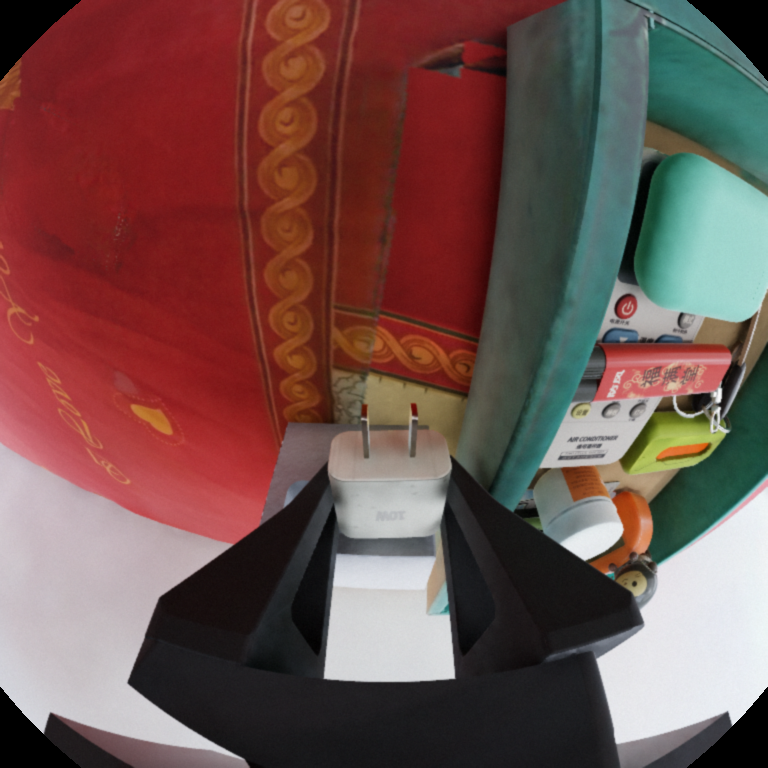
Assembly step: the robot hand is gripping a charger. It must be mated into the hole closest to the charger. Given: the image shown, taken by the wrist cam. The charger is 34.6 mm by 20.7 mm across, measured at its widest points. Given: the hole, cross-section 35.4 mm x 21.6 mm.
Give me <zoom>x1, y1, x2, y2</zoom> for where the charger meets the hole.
<zoom>220, 310, 630, 720</zoom>
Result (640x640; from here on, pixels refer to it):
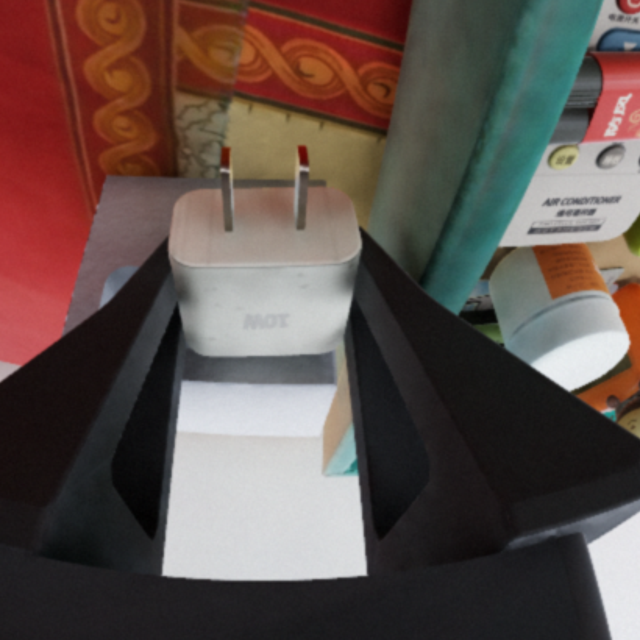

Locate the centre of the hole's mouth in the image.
(170, 306)

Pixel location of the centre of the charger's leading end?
(264, 319)

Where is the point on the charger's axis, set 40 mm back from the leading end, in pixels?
(264, 183)

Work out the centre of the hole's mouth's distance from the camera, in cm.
12.9 cm

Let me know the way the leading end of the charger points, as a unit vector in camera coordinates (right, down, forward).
[0.01, 0.84, 0.54]

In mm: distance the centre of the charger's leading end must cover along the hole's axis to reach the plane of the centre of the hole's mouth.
5.4 mm

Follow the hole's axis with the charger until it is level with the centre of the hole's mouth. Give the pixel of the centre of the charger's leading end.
(264, 329)

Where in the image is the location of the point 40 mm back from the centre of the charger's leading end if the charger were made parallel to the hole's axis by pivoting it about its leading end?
(262, 209)

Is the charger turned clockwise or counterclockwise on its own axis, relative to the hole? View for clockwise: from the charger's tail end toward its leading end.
Counterclockwise

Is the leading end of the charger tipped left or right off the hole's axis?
Left

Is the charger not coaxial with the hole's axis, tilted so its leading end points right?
No

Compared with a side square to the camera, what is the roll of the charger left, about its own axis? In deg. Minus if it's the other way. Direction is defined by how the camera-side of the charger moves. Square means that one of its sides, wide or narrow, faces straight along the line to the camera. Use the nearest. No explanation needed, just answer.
-2

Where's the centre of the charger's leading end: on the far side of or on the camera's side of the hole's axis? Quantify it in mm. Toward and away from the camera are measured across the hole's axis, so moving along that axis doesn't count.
Camera's side, 10.4 mm

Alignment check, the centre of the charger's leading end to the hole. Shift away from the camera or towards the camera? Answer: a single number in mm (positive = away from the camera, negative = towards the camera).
10.4

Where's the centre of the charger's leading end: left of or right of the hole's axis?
Right

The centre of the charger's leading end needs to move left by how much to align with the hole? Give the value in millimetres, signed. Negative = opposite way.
20.7

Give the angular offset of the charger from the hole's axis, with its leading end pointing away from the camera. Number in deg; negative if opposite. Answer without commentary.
-9
